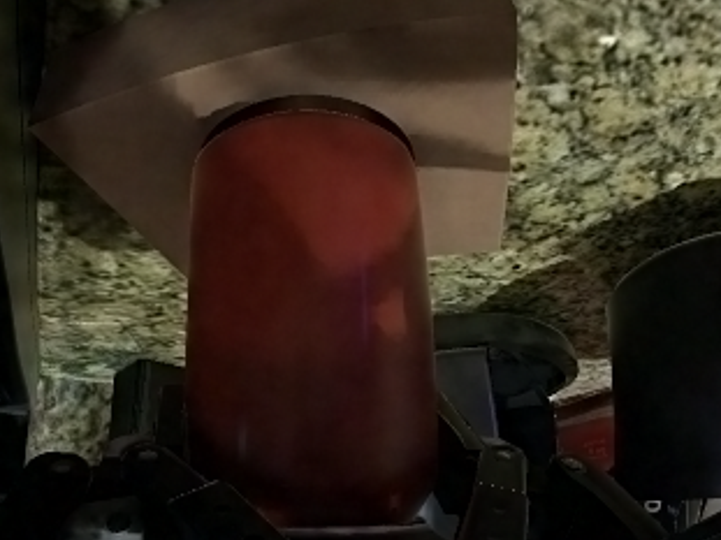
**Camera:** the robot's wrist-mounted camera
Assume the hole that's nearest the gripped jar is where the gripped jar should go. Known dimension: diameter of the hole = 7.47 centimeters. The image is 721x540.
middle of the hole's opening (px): [306, 171]
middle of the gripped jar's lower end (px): [303, 170]
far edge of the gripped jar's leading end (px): [306, 216]
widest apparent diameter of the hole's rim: 217 px
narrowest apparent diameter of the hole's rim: 133 px
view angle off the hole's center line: 51.8°
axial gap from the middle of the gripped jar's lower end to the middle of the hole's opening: 6.1 mm
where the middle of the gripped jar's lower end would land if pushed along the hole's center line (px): [303, 156]
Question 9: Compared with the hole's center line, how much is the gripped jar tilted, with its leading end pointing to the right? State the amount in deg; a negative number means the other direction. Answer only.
-0.1
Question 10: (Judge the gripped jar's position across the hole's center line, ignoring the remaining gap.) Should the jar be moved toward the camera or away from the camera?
away from the camera
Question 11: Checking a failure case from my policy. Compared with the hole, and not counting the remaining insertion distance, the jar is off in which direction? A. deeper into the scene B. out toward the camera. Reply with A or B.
B
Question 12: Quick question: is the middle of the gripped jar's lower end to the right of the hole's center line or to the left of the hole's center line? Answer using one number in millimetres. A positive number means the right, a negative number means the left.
-0.9
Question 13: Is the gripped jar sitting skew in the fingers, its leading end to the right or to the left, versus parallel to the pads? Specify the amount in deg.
right, 0.2°
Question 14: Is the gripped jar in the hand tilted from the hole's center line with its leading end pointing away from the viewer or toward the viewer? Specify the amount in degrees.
toward, 6.9°
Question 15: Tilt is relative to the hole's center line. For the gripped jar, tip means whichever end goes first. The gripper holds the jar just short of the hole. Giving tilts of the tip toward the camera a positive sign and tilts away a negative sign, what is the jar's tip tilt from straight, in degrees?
+6.9°
